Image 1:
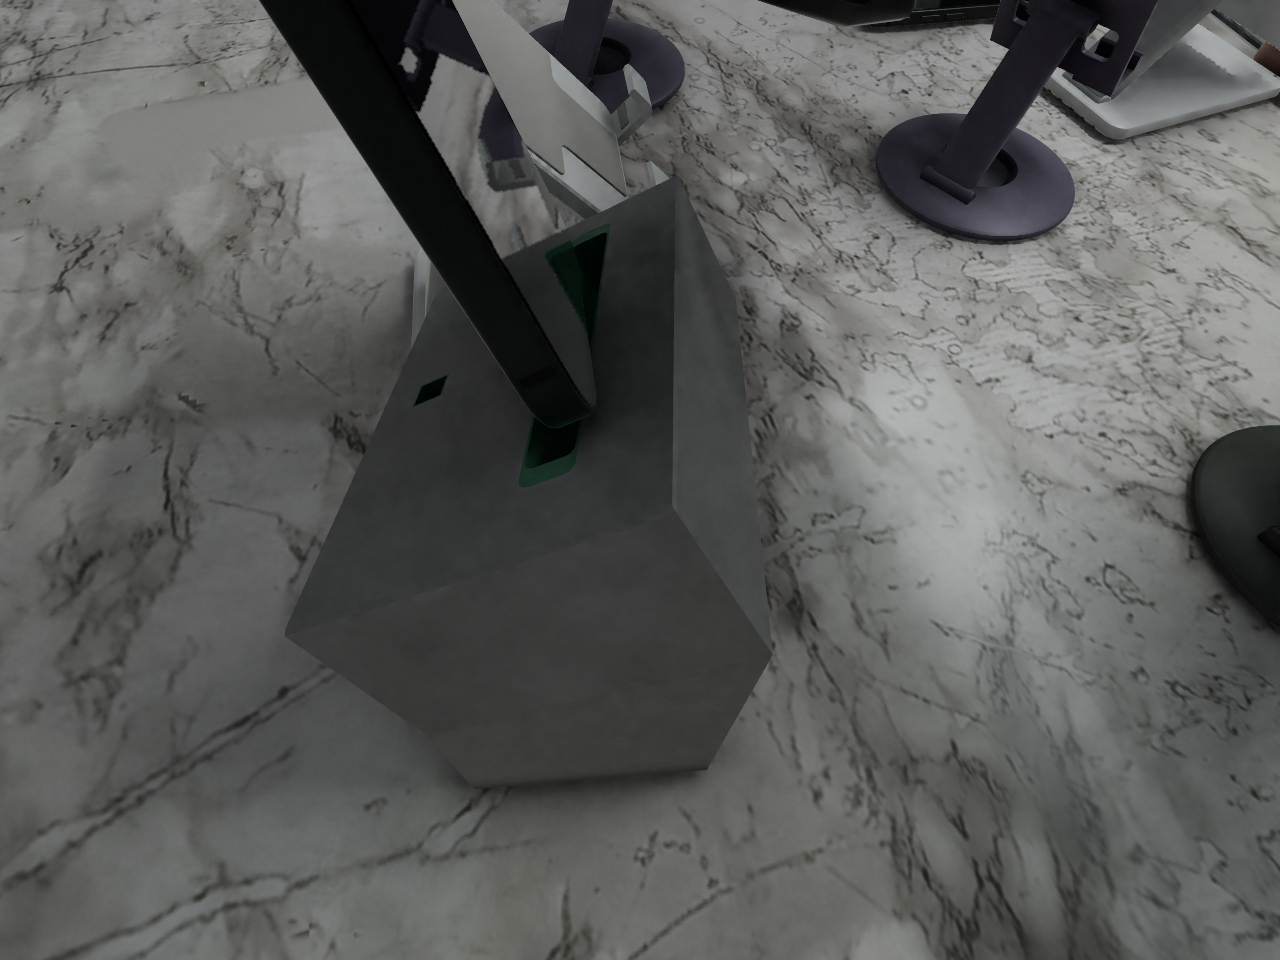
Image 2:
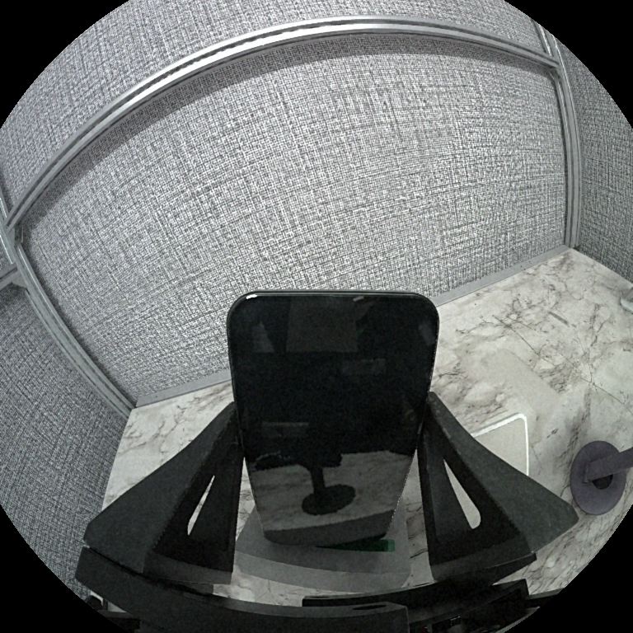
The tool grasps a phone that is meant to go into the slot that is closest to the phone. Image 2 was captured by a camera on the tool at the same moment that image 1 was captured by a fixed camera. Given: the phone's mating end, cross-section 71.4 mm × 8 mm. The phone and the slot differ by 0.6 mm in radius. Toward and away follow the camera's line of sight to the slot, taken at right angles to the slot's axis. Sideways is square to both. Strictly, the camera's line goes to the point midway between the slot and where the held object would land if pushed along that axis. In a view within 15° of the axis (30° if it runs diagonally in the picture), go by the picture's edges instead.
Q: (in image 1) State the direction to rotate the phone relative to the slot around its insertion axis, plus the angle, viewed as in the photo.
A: clockwise, 10.1°
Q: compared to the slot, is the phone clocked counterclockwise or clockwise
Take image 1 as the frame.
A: counterclockwise
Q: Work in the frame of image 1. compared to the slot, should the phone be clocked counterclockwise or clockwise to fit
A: clockwise
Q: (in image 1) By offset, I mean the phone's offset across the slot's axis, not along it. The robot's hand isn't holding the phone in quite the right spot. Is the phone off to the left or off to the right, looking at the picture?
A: It's off to the left.
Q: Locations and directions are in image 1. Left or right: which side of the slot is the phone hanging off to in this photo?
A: left
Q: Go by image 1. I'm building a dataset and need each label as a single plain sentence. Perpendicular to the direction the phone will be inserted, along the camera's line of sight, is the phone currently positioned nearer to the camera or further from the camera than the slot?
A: It is positioned nearer to the camera.
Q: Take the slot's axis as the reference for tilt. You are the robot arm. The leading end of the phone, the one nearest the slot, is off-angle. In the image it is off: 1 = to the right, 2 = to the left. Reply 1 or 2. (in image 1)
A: 2
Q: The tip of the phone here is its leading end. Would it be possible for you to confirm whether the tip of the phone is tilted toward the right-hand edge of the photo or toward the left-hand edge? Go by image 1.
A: It is tilted toward the left-hand edge.
